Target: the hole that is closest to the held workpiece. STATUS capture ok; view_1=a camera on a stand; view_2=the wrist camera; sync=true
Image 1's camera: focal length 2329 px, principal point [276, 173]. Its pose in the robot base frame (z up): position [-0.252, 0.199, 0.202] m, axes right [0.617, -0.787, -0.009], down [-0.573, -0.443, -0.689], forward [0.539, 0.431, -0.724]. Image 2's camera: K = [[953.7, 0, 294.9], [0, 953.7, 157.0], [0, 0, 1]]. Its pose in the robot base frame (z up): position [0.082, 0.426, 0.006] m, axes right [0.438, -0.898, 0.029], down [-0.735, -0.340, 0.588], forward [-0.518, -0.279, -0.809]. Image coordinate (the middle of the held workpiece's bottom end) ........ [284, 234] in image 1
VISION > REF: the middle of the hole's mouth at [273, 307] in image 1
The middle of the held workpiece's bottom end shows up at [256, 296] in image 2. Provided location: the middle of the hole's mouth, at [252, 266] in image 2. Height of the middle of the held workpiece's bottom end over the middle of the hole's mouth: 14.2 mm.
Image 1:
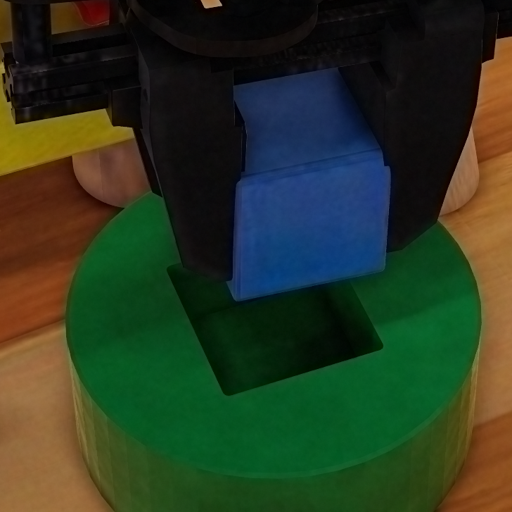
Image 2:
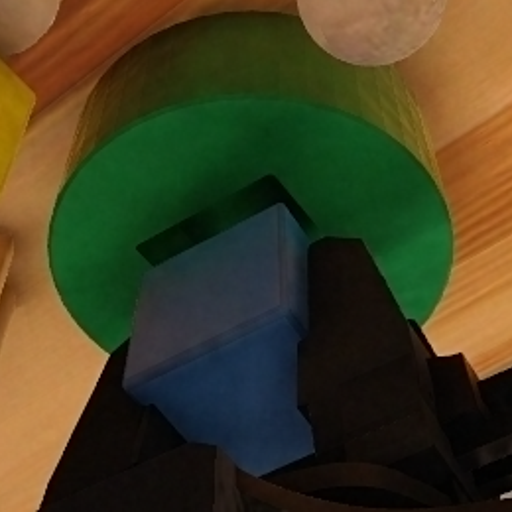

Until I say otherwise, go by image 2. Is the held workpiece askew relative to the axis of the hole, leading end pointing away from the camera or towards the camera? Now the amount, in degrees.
6.1° away
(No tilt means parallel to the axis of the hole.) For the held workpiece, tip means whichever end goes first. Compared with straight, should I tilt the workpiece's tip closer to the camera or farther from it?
Closer to the camera.
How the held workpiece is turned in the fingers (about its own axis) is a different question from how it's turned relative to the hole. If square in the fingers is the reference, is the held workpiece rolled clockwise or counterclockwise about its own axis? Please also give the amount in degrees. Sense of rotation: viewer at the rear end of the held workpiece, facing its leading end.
0.6° counterclockwise
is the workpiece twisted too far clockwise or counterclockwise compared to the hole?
clockwise
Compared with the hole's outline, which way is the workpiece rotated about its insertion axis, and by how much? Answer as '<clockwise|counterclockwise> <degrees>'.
clockwise 2.9
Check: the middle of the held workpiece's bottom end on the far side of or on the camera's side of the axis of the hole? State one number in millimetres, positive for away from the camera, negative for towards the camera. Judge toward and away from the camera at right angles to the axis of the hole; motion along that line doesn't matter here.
-5.9
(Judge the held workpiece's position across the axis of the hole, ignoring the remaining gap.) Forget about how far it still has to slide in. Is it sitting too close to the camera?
Yes
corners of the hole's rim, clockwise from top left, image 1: [164, 267], [318, 222], [385, 348], [225, 397]
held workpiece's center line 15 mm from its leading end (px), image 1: [286, 172]
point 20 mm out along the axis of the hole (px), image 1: [272, 235]
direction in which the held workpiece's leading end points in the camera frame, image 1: [-0.02, 0.76, 0.65]
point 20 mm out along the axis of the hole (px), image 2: [251, 344]
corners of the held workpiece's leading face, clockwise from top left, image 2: [139, 271], [281, 197], [368, 320], [234, 384]
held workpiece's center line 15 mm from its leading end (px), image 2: [256, 354]
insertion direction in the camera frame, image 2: [-0.03, -0.59, 0.81]
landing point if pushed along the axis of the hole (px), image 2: [256, 243]
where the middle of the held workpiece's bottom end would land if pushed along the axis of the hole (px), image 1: [284, 284]
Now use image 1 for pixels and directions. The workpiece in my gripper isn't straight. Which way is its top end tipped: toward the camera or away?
Away from the camera.
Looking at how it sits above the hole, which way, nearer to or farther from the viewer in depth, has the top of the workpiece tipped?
Away from the viewer
